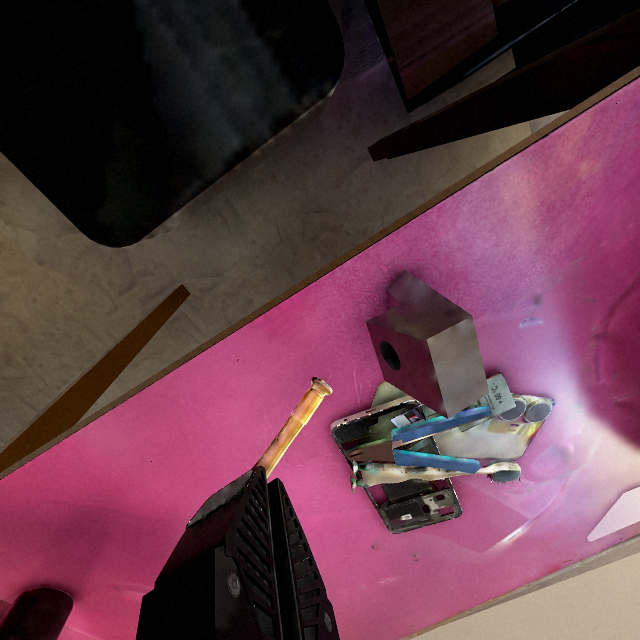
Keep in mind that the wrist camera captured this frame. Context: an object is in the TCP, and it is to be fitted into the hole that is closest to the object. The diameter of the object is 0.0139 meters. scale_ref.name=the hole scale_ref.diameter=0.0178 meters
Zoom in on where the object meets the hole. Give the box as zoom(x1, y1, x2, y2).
zoom(200, 280, 480, 560)
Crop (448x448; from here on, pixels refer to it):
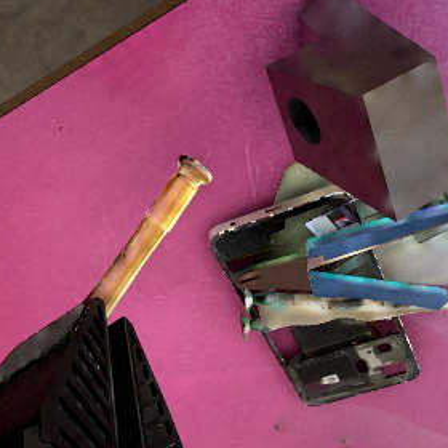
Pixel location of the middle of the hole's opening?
(303, 121)
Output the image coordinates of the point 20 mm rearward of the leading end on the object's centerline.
(161, 215)
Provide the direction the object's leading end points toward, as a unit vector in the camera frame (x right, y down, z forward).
[0.56, -0.70, 0.43]
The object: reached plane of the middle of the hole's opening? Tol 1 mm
no
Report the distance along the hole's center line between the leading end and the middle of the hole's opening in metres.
0.0364 m
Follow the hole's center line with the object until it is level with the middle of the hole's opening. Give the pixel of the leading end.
(287, 119)
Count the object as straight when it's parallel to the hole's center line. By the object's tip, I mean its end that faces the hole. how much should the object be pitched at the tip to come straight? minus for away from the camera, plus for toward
+8°
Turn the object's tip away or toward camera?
toward
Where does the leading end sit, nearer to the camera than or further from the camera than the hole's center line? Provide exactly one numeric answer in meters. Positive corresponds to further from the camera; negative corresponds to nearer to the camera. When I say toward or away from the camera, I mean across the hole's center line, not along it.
+0.0118
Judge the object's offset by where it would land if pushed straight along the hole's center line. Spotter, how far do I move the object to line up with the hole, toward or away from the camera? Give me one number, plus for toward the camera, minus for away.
+11.8 mm
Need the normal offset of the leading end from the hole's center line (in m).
0.0122
